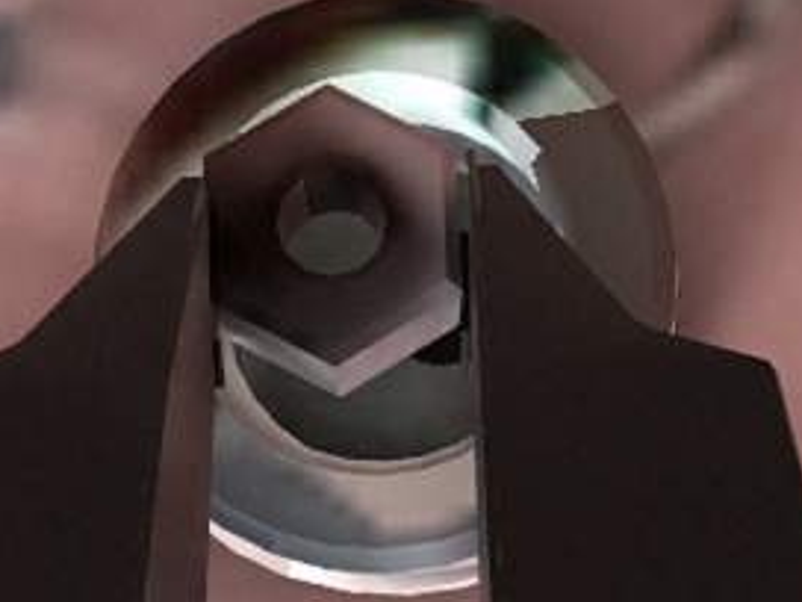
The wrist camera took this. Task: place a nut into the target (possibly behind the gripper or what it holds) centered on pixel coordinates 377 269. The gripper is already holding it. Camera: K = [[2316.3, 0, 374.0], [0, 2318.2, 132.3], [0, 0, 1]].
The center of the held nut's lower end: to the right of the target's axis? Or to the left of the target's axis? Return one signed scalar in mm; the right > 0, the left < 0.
-0.5
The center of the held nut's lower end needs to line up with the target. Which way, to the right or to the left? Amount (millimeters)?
Right, 0.5 mm
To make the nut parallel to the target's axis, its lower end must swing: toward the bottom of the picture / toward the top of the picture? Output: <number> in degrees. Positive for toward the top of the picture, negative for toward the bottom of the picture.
5
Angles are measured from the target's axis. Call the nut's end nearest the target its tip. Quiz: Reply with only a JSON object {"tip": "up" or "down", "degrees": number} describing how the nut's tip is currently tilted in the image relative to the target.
{"tip": "down", "degrees": 5}
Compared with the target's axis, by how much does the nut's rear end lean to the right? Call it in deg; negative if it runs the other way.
7
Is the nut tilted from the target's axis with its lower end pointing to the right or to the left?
Left
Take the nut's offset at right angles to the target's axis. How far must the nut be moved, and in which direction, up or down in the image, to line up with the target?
1.7 mm up
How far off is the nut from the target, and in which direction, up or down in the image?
1.7 mm down
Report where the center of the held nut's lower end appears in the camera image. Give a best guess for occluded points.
x=336, y=264
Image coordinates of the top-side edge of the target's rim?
x=377, y=75
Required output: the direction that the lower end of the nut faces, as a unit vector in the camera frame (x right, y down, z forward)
[0.02, 0.30, 0.95]
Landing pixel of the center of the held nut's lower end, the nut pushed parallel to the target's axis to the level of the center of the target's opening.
x=369, y=296
